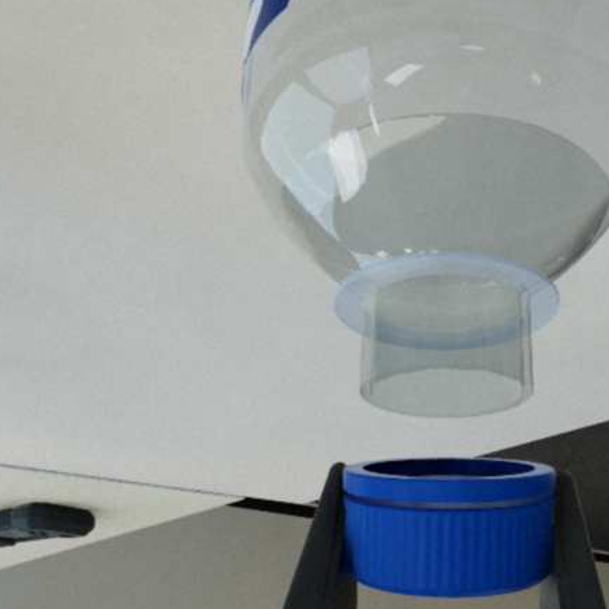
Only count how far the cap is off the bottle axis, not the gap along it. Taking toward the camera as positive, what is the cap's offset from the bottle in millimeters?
-7.8 mm

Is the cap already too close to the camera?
No

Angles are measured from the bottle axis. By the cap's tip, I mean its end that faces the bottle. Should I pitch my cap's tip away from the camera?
Yes.

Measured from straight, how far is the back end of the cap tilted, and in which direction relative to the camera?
19.2°, away from the camera

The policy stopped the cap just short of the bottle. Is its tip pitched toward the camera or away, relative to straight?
Its tip is pitched toward the camera.
